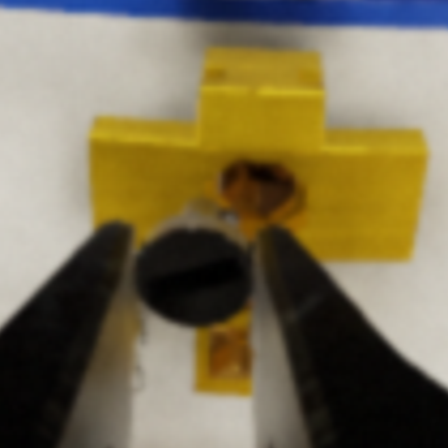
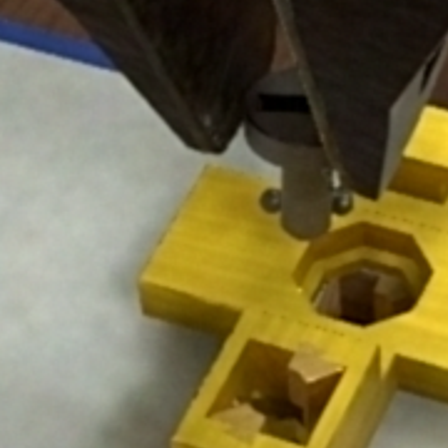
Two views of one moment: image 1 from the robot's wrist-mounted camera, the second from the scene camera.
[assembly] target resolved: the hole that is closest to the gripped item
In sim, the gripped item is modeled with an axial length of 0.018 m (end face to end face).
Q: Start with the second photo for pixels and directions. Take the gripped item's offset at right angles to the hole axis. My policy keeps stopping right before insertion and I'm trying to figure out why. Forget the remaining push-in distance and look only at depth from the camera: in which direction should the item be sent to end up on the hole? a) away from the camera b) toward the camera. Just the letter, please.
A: b
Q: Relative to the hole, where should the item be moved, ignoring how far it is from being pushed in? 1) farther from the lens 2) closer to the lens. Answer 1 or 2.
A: 2
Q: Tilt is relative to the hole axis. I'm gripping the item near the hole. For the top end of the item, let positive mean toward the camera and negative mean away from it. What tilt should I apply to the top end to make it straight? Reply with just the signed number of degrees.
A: 7
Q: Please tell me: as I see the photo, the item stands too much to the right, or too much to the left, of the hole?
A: Too much to the left
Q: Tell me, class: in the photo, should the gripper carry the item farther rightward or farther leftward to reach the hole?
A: It should carry it farther rightward.
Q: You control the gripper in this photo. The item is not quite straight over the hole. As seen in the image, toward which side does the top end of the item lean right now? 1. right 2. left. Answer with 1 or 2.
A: 1
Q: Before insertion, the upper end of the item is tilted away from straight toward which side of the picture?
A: Right
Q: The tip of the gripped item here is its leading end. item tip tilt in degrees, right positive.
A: -4
